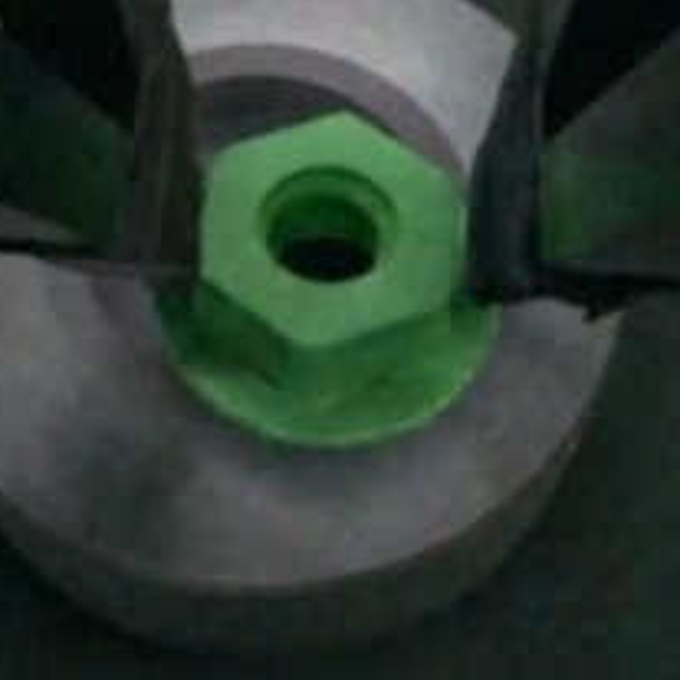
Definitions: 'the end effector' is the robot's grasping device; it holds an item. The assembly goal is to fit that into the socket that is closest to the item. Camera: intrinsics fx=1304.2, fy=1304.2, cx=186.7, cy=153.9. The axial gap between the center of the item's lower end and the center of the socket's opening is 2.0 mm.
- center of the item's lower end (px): (323, 290)
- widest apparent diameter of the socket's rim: 356 px
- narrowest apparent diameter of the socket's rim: 308 px
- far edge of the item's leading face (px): (319, 154)
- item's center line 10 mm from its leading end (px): (326, 236)
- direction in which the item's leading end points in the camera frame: [0.06, 0.60, 0.80]
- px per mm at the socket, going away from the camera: 8.1
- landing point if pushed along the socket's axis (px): (323, 299)
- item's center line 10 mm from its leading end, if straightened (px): (325, 242)
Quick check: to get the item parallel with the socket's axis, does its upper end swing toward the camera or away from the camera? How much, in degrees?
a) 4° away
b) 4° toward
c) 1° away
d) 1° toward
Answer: b
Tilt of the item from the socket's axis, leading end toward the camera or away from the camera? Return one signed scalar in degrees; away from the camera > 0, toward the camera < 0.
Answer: -4
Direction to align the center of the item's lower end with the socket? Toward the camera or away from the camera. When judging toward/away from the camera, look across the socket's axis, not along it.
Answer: away
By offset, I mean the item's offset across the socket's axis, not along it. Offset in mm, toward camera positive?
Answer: 10 mm
